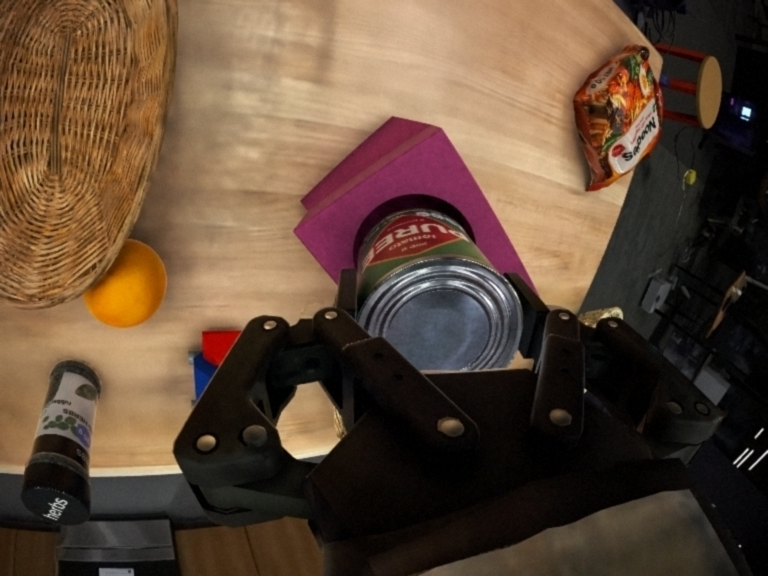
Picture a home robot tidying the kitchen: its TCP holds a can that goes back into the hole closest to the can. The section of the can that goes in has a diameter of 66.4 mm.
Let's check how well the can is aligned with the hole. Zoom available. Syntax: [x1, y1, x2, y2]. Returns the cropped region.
[270, 110, 540, 380]
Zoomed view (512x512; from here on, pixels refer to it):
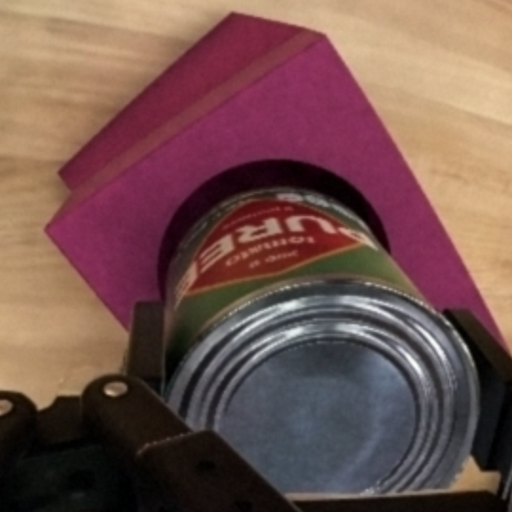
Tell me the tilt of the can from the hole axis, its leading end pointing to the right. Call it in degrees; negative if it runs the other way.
-4
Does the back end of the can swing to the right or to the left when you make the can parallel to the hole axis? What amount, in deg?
Left, 4°
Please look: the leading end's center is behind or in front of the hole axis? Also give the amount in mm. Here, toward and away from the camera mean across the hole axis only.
Behind, 6 mm
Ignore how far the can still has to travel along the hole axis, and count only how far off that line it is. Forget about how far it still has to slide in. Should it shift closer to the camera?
Yes
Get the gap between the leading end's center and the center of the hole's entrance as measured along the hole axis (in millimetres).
3 mm
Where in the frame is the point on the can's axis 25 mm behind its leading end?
(290, 331)
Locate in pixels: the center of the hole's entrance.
(275, 275)
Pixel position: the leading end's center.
(277, 295)
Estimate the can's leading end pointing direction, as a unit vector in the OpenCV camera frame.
[-0.05, -0.42, 0.91]
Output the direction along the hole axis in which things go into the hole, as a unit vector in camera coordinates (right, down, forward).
[0.01, -0.45, 0.89]
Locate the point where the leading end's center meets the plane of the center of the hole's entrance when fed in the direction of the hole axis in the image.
(277, 292)
